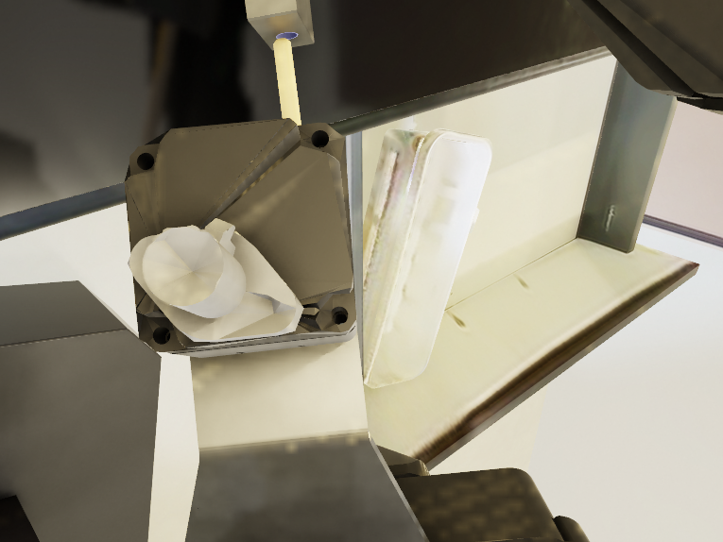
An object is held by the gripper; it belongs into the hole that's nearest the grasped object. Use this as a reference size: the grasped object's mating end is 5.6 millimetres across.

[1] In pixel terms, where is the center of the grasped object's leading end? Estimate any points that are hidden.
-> (281, 39)
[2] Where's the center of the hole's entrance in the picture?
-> (286, 35)
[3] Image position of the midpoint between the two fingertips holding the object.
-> (331, 441)
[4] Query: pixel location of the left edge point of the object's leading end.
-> (272, 40)
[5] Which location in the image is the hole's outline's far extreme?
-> (287, 39)
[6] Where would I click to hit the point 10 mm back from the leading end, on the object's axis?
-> (285, 74)
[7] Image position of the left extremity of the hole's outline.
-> (276, 37)
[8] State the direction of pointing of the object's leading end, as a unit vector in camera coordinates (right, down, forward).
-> [-0.12, -0.97, -0.20]
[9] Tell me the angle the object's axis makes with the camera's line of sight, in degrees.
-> 74
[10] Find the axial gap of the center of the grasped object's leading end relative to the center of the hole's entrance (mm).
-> 2
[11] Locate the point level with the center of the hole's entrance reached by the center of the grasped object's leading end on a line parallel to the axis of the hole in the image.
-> (280, 33)
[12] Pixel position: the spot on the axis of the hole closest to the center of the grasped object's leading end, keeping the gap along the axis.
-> (287, 42)
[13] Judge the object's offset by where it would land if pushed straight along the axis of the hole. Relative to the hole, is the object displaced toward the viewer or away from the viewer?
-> Toward the viewer
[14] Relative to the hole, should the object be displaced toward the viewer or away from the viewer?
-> Away from the viewer
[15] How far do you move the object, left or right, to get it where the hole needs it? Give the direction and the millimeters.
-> 2 mm right
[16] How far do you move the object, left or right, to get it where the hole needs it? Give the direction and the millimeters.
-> 2 mm right
